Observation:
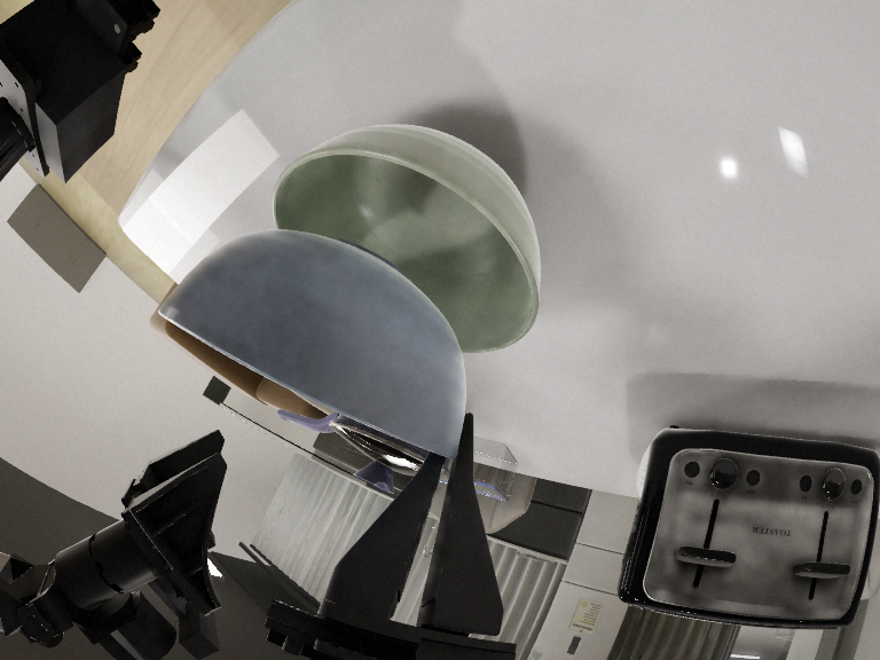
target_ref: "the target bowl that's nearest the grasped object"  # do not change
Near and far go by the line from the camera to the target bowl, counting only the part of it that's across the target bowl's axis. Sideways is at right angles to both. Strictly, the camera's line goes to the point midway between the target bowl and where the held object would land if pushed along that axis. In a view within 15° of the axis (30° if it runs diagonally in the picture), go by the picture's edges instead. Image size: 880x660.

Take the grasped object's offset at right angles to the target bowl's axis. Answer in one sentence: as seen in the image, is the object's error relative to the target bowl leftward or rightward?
Its error is leftward.
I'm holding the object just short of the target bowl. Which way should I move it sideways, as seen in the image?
Right.
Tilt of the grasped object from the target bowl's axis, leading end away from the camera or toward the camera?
Toward
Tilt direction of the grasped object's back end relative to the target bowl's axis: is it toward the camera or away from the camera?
Away
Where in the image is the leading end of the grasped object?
x=363, y=272
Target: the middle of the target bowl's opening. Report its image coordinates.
x=393, y=273
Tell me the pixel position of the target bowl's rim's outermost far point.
x=362, y=318
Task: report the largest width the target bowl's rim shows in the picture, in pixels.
282 px
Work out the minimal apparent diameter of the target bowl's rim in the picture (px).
157 px
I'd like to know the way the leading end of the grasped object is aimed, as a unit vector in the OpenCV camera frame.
[0.39, -0.87, 0.30]
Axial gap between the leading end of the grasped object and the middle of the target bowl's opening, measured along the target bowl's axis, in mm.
6.2 mm
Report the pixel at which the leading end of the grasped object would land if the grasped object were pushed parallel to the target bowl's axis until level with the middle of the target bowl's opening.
x=370, y=261
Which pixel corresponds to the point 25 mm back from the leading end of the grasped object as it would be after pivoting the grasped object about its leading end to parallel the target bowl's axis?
x=335, y=318
